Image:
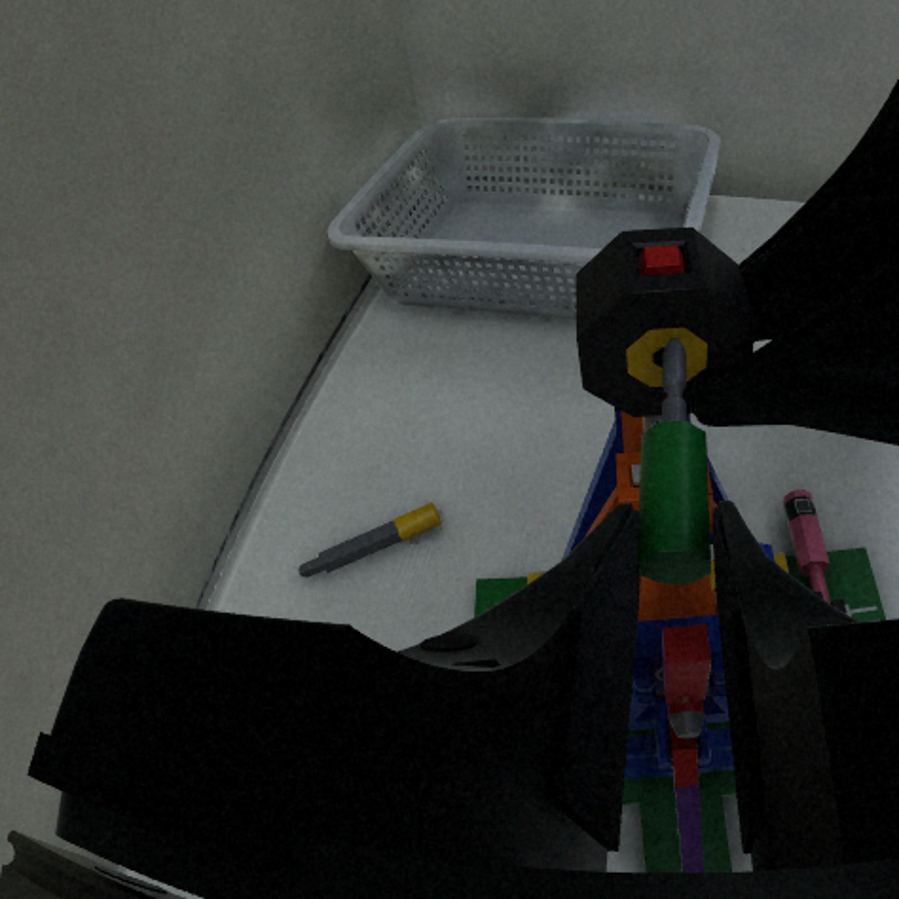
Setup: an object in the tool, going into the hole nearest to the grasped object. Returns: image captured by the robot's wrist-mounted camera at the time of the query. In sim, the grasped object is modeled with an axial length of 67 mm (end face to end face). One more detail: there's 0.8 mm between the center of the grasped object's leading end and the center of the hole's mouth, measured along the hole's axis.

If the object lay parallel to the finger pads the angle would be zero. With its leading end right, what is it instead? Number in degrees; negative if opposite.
0
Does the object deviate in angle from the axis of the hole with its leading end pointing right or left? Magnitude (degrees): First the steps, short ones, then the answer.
Leading end at (674, 340)
50 mm back along its center line: (674, 500)
If it were straight, that would be at (701, 496)
The difference has a component of 27.0 px left
At about 4.53 px/mm, that's 27.0 / 4.53 = 6.0 mm
Its tail end leans asin(6.0 / 50) = 7° that way, so its leading end points right
So: Right, 7°
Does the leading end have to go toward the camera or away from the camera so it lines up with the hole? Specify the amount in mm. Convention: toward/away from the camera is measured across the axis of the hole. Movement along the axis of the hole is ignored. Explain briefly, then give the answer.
Leading end at (674, 340), hole at (667, 358)
Gap along the axis ≈ 0.8 mm
Pushed straight in, it lands at (674, 338)
Its miss has a component of 17.9 px toward the camera
Scale that way ≈ 2.64 px/mm
Offset = 17.9 / 2.64 = 6.8 mm
So: Away, 6.8 mm
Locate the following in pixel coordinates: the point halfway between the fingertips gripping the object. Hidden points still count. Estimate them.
(670, 493)
